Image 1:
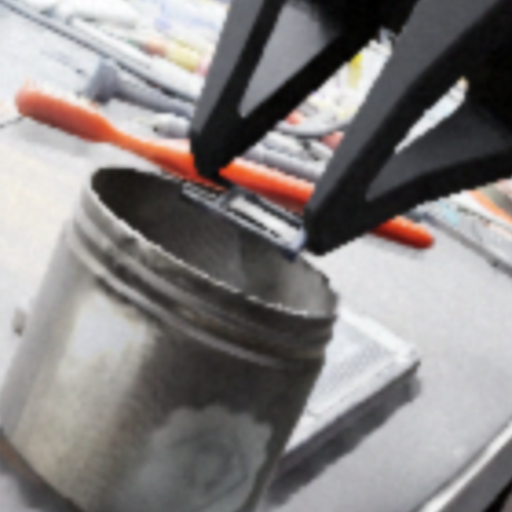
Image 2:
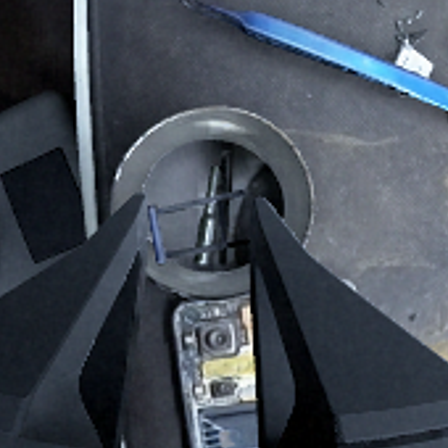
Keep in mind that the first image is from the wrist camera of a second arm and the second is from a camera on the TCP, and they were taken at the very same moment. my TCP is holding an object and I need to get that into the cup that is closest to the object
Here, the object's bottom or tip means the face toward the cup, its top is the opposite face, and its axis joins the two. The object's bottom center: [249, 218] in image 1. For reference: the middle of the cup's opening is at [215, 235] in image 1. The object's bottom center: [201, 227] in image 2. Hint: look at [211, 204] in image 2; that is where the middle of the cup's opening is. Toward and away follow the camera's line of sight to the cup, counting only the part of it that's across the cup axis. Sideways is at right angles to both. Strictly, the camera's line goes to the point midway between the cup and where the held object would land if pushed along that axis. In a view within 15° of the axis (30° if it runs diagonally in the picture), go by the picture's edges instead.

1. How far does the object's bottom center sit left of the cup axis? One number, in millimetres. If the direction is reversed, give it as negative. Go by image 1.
-5.2
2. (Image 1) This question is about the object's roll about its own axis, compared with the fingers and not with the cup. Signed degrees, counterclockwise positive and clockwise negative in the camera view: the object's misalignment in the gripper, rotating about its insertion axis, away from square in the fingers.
12.9°
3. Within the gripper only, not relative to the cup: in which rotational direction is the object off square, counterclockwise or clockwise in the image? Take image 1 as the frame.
Counterclockwise
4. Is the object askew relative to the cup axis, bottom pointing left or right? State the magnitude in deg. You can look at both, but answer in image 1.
right, 5.2°
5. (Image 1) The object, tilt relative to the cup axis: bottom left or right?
right
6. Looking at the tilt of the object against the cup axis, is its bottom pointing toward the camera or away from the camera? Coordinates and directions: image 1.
away
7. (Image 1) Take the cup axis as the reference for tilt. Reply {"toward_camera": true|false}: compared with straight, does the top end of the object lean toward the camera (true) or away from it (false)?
{"toward_camera": true}
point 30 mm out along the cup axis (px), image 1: [264, 95]
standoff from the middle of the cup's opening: 5.2 mm
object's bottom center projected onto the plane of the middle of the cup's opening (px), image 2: [201, 226]
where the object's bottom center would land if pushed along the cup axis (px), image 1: [240, 241]
